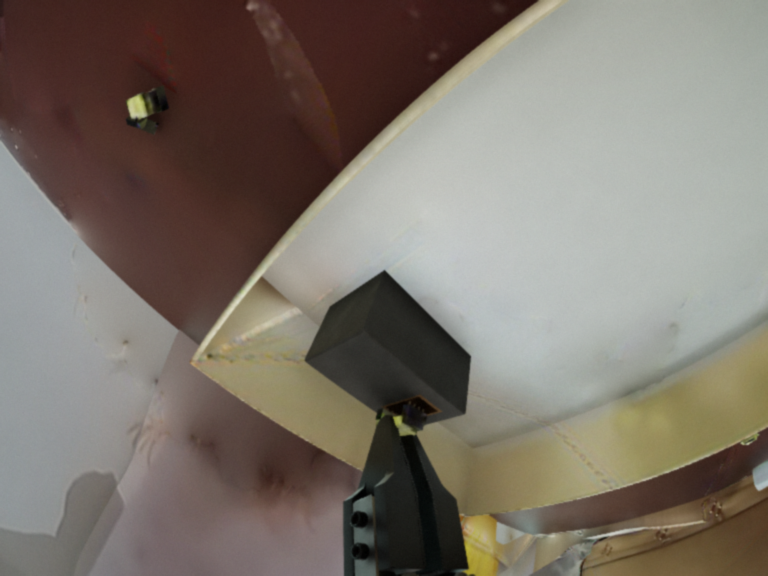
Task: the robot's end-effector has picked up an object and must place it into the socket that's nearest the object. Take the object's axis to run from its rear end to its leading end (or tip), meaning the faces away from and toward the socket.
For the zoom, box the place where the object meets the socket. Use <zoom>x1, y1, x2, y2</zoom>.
<zoom>340, 350, 480, 490</zoom>
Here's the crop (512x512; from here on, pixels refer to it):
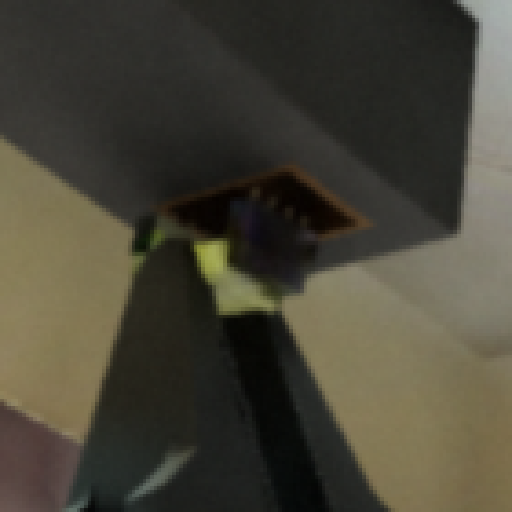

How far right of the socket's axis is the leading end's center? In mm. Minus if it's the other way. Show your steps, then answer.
Leading end at [230, 211], socket at [260, 217]
Gap along the axis ≈ 1.4 mm
Pushed straight in, it lands at [233, 200]
Its miss has a component of 29.7 px left
Scale that way ≈ 9.42 px/mm
Offset = 29.7 / 9.42 = 3.2 mm
Answer: -3.2

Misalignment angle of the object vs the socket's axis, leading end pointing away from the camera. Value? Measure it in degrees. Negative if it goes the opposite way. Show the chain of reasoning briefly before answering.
If it were straight, the object would be seen about 61° from end-on
It's seen about 68° from end-on
Its rear end leans 68 - 61 = 7° away from the camera, so its leading end points towards the camera
Answer: -7

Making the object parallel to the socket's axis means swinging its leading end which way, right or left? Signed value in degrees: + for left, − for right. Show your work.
Leading end at [230, 211]
10 mm back along its center line: [212, 299]
If it were straight, that would be at [211, 294]
The difference has a component of 1.6 px right
At about 9.9 px/mm, that's 1.6 / 9.9 = 0.2 mm
Its rear end leans asin(0.2 / 10) = 1° that way, so its leading end points left
Answer: -1

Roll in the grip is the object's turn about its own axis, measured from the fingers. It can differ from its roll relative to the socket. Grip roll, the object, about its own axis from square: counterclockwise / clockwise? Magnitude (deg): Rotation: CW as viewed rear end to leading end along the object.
clockwise, 5°
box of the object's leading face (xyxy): [155, 186, 308, 234]
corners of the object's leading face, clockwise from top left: [155, 203], [256, 186], [308, 218], [207, 234]
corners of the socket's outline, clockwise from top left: [164, 208], [287, 170], [358, 224], [235, 257]
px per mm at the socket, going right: 9.4
